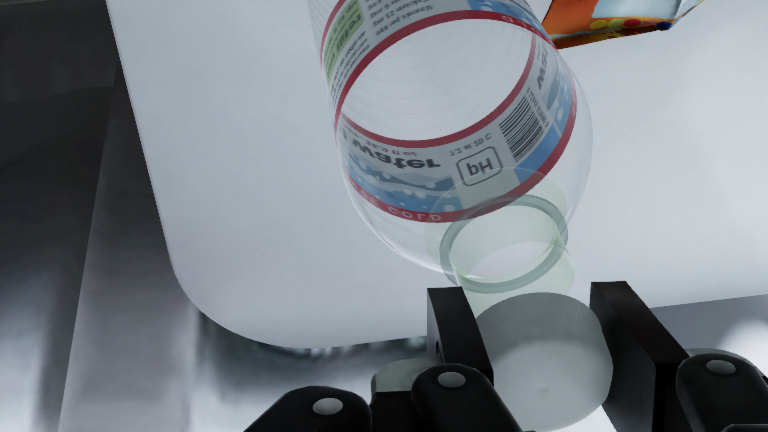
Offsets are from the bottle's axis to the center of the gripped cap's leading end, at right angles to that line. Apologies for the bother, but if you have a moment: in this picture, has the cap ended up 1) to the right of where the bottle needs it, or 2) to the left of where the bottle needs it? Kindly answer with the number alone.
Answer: 2
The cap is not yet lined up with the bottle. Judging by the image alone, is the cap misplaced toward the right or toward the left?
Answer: Toward the left
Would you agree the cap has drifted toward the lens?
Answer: No
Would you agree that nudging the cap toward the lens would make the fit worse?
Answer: No
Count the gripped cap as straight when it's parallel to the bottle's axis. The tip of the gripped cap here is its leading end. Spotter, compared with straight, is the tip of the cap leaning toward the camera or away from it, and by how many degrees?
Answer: Away from the camera, 7°
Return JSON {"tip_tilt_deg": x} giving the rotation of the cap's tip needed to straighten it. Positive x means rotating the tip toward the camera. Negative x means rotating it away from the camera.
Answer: {"tip_tilt_deg": 7}
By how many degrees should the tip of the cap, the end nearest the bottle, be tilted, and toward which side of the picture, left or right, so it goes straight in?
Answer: 4° to the left
